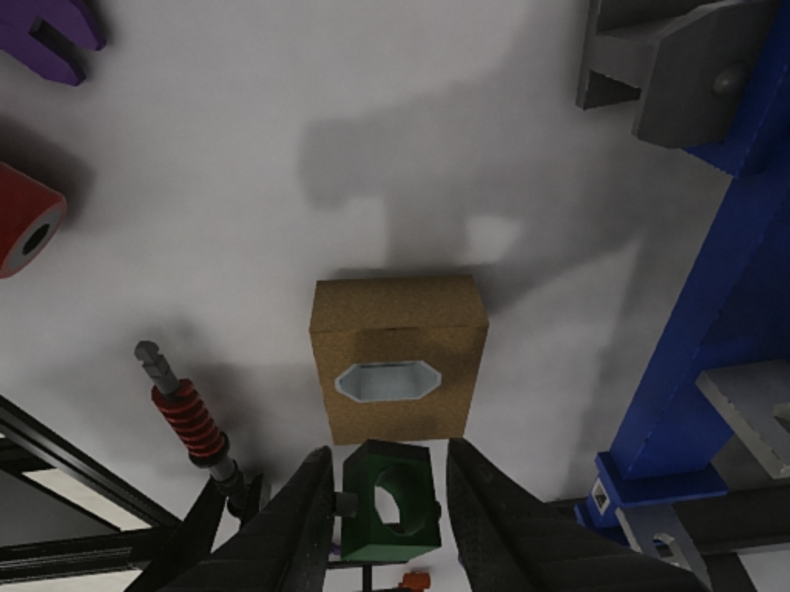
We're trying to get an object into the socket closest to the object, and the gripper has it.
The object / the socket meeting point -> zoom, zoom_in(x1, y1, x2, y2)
zoom_in(210, 282, 520, 592)
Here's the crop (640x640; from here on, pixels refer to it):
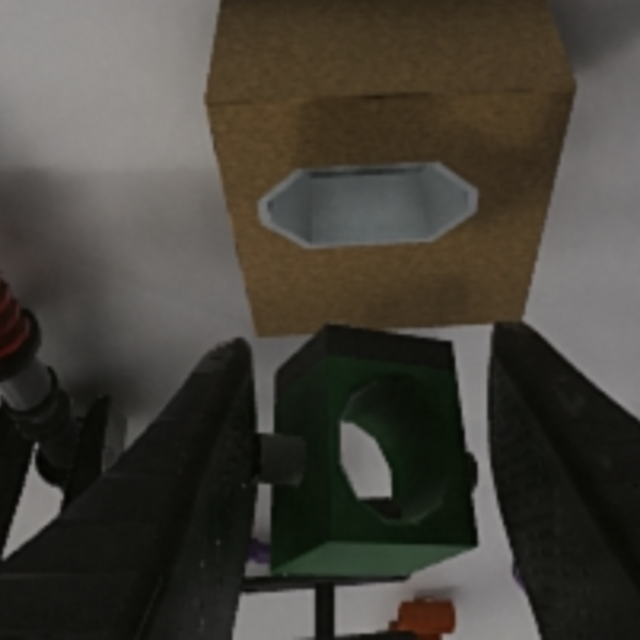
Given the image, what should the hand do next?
Tilt the object's back end 5 deg to the near side, pivoting on its leading end. Shift the object 0.24 cm right. Then push it straight in.
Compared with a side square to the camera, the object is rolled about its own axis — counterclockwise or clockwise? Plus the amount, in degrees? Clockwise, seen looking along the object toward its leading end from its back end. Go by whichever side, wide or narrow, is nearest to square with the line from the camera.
clockwise, 28 deg
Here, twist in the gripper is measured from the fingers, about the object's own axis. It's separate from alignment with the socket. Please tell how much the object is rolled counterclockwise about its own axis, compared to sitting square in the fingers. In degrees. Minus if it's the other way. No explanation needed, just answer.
-27
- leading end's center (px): (362, 355)
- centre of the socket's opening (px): (368, 207)
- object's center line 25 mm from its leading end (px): (371, 540)
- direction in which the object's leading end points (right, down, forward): [-0.07, -0.72, 0.69]
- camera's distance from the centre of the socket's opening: 14.7 cm
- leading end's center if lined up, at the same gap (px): (377, 353)
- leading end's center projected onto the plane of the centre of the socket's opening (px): (356, 208)
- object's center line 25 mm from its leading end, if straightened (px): (370, 535)
